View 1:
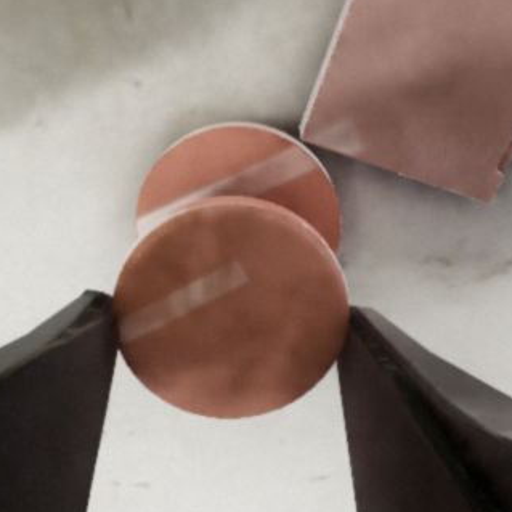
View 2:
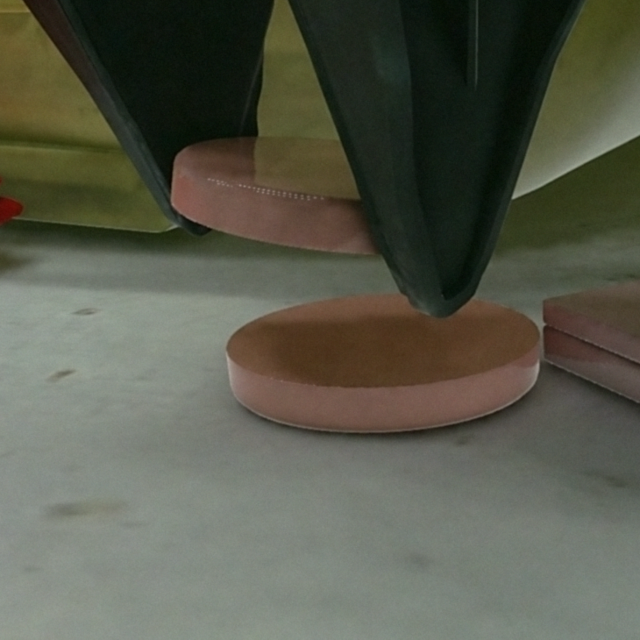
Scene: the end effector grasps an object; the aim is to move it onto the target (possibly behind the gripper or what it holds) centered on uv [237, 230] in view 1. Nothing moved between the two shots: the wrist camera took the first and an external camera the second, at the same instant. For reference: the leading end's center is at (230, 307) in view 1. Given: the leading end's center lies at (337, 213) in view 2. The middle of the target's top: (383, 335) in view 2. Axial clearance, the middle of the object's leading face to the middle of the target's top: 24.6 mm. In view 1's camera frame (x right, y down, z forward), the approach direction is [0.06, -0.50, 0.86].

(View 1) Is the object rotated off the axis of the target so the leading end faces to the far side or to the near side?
Far side
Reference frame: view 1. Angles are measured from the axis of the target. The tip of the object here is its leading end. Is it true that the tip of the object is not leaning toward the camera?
Yes
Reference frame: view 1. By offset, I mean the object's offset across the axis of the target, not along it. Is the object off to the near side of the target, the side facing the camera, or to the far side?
far
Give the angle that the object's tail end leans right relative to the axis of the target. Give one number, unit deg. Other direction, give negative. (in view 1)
5
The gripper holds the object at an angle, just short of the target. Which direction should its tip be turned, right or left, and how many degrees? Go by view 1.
Right, 5 degrees
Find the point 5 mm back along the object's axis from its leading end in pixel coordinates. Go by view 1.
(231, 316)
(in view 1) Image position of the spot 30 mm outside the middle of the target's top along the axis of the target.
(229, 282)
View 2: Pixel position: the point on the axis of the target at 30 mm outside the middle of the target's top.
(376, 173)
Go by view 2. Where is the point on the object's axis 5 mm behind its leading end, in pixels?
(339, 185)
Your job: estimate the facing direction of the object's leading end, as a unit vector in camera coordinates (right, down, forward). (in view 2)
[-0.11, 0.97, 0.21]
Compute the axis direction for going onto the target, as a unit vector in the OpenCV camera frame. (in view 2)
[0.03, 0.97, 0.22]
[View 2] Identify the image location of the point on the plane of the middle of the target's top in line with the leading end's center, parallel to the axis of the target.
(343, 349)
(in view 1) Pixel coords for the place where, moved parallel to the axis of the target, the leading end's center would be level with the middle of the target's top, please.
(237, 263)
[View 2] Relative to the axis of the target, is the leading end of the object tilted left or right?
Left
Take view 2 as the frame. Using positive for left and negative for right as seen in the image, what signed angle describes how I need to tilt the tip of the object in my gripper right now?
-8°
